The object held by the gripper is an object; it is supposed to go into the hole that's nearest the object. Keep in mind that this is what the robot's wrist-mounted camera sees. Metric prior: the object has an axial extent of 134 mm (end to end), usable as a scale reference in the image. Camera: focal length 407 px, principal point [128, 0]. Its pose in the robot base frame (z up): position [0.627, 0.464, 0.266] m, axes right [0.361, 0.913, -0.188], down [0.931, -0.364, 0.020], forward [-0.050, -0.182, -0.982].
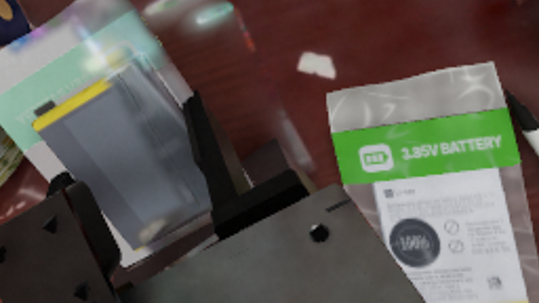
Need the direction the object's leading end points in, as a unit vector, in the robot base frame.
[0.94, 0.20, -0.27]

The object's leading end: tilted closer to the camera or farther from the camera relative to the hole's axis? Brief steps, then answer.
If it were straight, the object would be seen about 68° from end-on
It's seen about 51° from end-on
Its rear end leans 68 - 51 = 17° closer to the camera, so its leading end points farther from the camera
Answer: farther

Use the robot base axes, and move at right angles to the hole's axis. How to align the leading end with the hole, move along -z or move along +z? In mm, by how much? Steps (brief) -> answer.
Move right ≈ -8.9 mm, along [-0.29, 0.87, -0.39]
Move farther from the camera ≈ 0.1 mm, along [0.12, -0.37, -0.92]
z: -8.9 × -0.39 + 0.1 × -0.92 = 3.4 mm
Answer: 3.4 mm +z

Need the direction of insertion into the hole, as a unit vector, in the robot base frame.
[0.95, 0.31, 0.00]

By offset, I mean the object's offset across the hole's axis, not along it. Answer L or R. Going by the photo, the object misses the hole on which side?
R

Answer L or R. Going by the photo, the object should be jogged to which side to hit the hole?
L

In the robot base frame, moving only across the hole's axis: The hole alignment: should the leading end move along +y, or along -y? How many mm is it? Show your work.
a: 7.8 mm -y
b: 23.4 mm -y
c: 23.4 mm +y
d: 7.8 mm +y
Move right ≈ -8.9 mm, along [-0.29, 0.87, -0.39]
Move farther from the camera ≈ 0.1 mm, along [0.12, -0.37, -0.92]
y: -8.9 × 0.87 + 0.1 × -0.37 = -7.8 mm
Answer: a
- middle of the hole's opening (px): [187, 256]
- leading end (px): [192, 233]
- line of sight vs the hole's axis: 67°
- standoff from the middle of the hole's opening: 6.3 mm
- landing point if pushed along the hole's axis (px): [200, 243]
